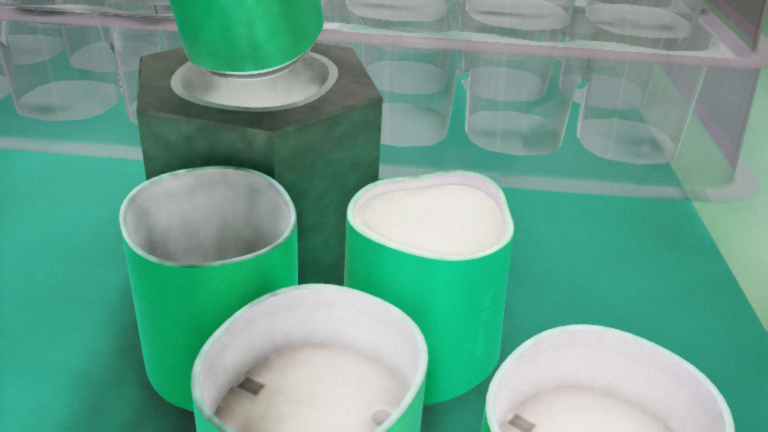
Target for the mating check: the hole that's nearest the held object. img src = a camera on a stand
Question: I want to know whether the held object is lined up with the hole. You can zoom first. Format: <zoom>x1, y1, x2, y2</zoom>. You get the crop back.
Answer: <zoom>110, 0, 370, 260</zoom>
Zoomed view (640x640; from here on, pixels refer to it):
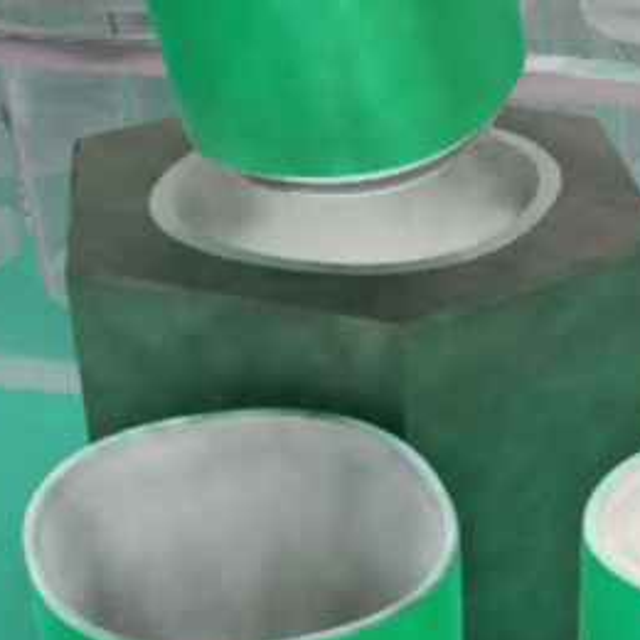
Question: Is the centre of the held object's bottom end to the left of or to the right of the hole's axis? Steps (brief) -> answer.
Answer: Bottom at (367, 127), hole at (361, 184)
Gap along the axis ≈ 3.4 mm
Pushed straight in, it lands at (369, 164)
Its miss has a component of 8.6 px to the right
Scale that way ≈ 11.59 px/mm
Offset = 8.6 / 11.59 = 0.7 mm
Answer: Right
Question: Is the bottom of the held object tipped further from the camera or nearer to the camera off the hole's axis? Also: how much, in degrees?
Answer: Further, 8°
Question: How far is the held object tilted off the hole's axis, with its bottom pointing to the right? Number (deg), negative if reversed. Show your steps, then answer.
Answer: Bottom at (367, 127)
10 mm back along its center line: (344, 21)
If it were straight, that would be at (362, 13)
The difference has a component of 18.7 px to the left
At about 12.06 px/mm, that's 18.7 / 12.06 = 1.6 mm
Its back end leans asin(1.6 / 10) = 9° that way, so its bottom points to the right
Answer: 9
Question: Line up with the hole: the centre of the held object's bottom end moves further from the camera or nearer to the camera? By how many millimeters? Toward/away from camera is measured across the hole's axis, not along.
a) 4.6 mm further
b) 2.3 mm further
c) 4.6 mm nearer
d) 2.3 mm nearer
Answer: c
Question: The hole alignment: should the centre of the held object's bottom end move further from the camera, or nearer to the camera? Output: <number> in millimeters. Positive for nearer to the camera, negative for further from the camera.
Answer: 4.6
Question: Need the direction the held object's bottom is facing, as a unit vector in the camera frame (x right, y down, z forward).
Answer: [0.08, 0.73, 0.68]
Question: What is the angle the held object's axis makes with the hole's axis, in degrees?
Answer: 12°
